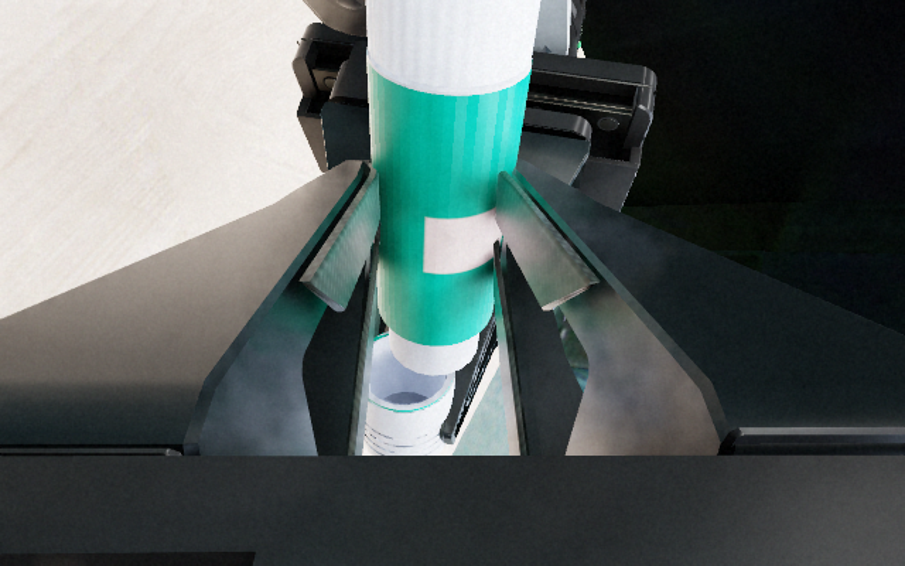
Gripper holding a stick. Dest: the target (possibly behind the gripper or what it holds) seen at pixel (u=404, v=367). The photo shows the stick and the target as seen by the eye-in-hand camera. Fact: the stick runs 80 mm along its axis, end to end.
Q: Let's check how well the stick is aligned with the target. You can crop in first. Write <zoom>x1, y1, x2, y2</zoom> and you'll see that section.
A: <zoom>150, 70, 630, 550</zoom>
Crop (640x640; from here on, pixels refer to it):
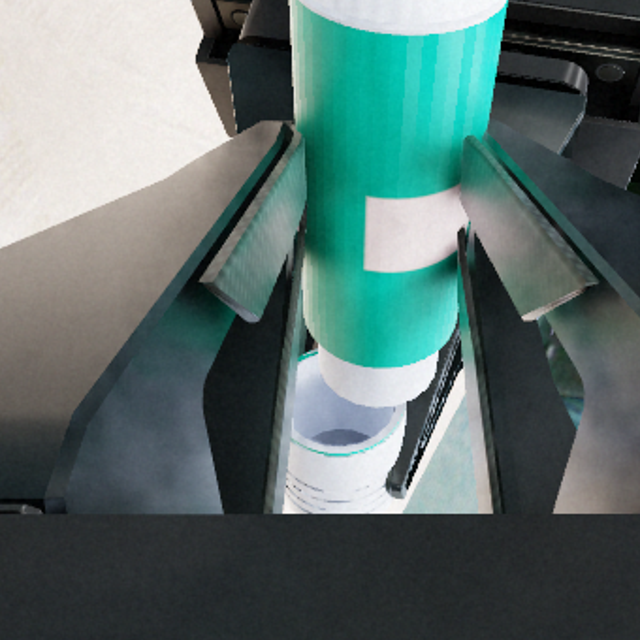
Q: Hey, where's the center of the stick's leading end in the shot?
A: (377, 358)
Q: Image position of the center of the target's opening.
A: (339, 396)
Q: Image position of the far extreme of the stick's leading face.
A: (377, 314)
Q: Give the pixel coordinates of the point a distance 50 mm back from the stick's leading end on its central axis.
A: (392, 103)
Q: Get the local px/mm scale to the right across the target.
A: 5.5
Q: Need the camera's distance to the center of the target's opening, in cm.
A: 14.8 cm
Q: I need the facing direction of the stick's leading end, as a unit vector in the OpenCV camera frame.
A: [-0.06, 0.70, 0.72]
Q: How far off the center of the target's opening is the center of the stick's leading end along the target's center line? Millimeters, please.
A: 14.8 mm
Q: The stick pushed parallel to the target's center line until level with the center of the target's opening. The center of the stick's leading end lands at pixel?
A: (375, 408)
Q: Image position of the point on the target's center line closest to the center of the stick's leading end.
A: (339, 345)
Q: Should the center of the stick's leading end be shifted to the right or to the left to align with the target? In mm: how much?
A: left, 6.6 mm
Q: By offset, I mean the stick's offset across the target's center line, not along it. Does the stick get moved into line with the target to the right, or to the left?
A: left
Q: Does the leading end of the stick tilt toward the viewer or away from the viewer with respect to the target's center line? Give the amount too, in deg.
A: toward, 1°
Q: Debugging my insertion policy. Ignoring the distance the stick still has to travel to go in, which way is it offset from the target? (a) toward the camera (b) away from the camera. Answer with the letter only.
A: a
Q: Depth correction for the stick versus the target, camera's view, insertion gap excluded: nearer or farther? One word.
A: farther
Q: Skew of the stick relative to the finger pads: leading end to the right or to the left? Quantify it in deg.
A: left, 1°
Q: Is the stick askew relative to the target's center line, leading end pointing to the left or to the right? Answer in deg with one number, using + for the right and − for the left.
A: 0
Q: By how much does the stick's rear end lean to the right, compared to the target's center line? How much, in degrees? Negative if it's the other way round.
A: 0
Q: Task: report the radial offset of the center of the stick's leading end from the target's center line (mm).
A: 7.1 mm
